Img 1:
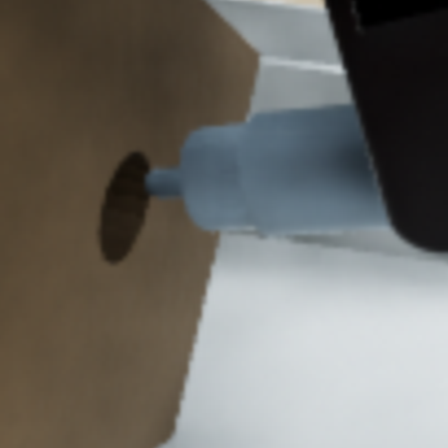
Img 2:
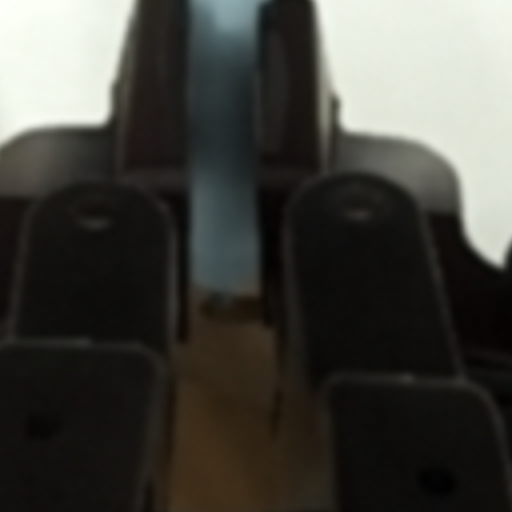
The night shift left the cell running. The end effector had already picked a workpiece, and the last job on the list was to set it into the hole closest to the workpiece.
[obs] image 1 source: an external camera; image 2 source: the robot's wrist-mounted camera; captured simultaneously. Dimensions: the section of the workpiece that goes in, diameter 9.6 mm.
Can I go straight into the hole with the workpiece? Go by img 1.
Not yet. Tilt the workpiece's tail end 14.8° toward the bottom of the picture and 14.9° away from the viewer, pivoting on its leading end. Move the workpiece 2.6 mm toward the bottom of the picture and 0.7 mm toward the viewer. Then guide it straight in.
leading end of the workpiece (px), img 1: (146, 184)
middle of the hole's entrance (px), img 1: (126, 207)
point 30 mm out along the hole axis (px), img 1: (438, 281)
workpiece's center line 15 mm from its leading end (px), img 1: (290, 173)
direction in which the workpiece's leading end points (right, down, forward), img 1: [-0.93, 0.05, 0.36]
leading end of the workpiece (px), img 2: (221, 304)
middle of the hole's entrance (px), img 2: (237, 308)
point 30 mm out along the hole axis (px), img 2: (239, 92)
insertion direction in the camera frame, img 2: [-0.01, 0.96, 0.28]
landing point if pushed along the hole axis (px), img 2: (221, 312)
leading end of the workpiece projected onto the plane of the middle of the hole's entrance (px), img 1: (135, 182)
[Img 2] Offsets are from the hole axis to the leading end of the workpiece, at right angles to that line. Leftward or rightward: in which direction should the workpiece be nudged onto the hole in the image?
Rightward
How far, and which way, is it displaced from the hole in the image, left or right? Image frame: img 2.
2.2 mm left
